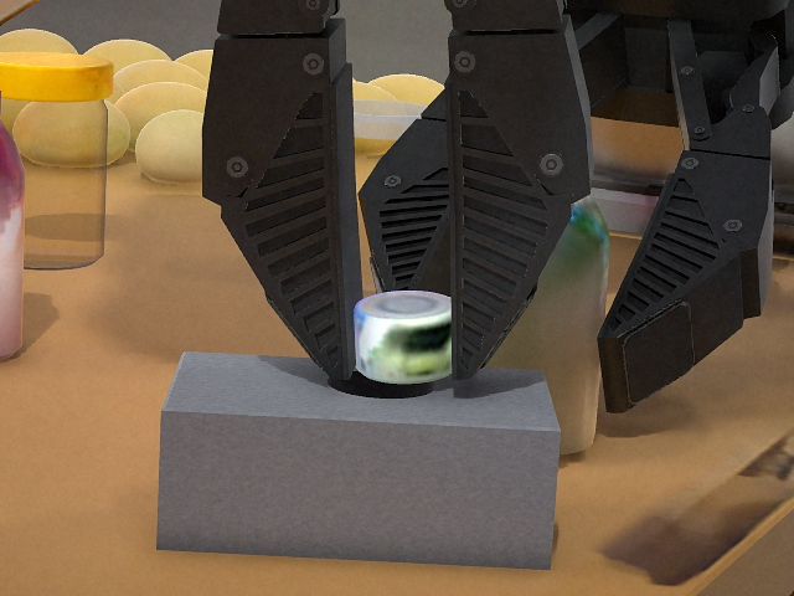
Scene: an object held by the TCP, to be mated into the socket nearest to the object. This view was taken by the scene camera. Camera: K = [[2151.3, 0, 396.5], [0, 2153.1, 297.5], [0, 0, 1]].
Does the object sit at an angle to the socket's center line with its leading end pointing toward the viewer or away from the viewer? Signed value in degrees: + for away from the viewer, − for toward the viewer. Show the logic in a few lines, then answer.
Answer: Leading end at (407, 368)
10 mm back along its center line: (406, 325)
If it were straight, that would be at (410, 324)
The difference has a component of 0.7 px toward the viewer
At about 1.04 px/mm, that's 0.7 / 1.04 = 0.7 mm
Its tail end leans asin(0.7 / 10) = 4° that way, so its leading end points away from the viewer
Answer: 4
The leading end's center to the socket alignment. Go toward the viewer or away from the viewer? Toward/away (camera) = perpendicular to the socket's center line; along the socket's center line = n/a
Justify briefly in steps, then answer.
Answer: Leading end at (407, 368), socket at (381, 384)
Gap along the axis ≈ 2.9 mm
Pushed straight in, it lands at (406, 381)
Its miss has a component of 4.2 px away from the viewer
Scale that way ≈ 1.16 px/mm
Offset = 4.2 / 1.16 = 3.6 mm
Answer: toward
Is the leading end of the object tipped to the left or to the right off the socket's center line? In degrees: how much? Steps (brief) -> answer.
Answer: Leading end at (407, 368)
10 mm back along its center line: (406, 325)
If it were straight, that would be at (410, 324)
The difference has a component of 3.6 px to the left
At about 4.54 px/mm, that's 3.6 / 4.54 = 0.8 mm
Its tail end leans asin(0.8 / 10) = 5° that way, so its leading end points to the right
Answer: right, 5°
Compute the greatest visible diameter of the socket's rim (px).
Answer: 108 px
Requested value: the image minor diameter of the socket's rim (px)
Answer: 28 px
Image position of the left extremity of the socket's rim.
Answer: (326, 381)
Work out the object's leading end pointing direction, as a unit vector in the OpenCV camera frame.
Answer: [0.02, 0.96, 0.29]
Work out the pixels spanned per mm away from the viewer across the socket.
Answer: 1.2
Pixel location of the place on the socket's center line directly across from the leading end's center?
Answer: (381, 371)
